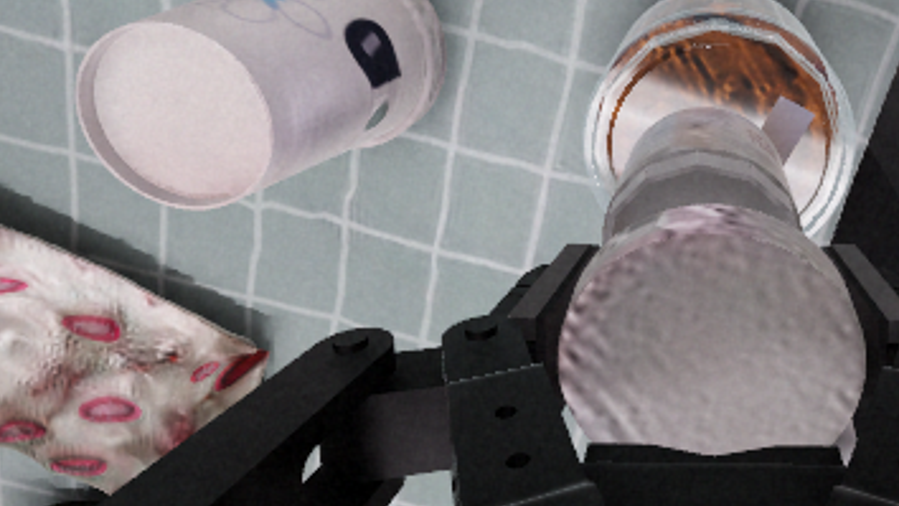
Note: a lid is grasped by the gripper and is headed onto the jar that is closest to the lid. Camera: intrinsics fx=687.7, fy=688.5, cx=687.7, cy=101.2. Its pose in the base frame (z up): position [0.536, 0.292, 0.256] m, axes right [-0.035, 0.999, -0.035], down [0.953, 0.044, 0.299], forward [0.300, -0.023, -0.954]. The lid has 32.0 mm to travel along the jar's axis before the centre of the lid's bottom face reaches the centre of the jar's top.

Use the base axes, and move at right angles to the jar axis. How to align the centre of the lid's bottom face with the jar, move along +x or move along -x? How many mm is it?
3 mm +x

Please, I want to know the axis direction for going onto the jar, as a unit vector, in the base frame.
[0.00, 0.00, -1.00]

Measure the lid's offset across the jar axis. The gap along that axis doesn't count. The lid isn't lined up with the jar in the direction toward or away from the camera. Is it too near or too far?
Too near

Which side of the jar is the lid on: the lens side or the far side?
the lens side

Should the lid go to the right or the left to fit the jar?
It should go to the left.

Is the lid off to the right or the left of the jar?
It's off to the right.

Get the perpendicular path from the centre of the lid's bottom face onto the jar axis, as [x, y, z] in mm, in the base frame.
[2.9, -2.1, 0.0]

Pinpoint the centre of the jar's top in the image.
(701, 260)

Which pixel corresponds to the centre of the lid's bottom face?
(710, 334)

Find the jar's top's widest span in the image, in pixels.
203

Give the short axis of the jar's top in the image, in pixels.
179

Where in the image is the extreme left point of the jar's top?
(598, 257)

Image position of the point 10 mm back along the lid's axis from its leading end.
(710, 368)

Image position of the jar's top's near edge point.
(703, 164)

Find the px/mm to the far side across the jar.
3.7

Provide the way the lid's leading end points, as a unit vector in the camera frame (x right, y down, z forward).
[0.03, -0.29, 0.96]

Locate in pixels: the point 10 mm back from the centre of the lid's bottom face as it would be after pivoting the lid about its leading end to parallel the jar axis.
(710, 369)

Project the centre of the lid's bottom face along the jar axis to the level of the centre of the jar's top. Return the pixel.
(711, 249)

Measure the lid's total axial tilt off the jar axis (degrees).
1
